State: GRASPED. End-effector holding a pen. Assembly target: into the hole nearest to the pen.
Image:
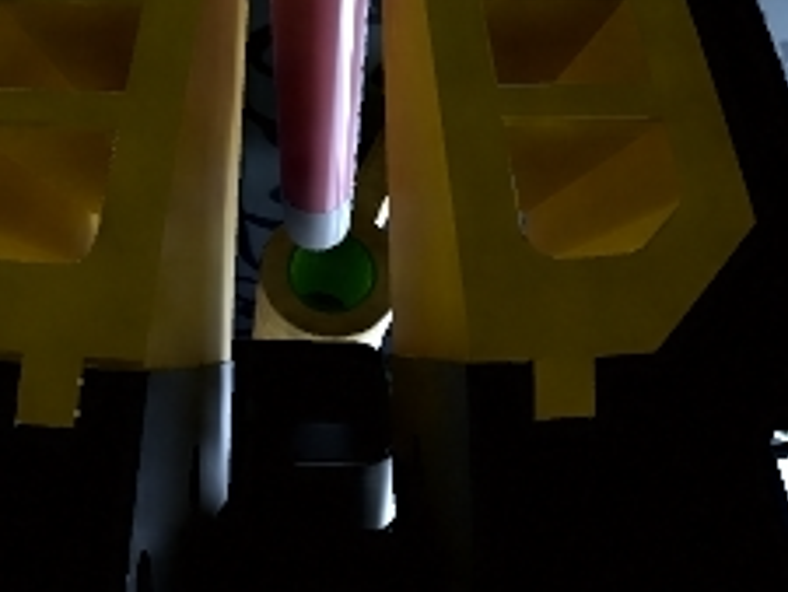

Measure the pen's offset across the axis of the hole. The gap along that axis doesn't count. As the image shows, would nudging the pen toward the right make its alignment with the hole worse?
No
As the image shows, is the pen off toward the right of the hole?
No
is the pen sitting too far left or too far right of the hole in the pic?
too far left
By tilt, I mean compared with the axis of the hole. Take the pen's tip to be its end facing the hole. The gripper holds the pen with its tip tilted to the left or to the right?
The tip is tilted to the right.
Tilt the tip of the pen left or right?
Left
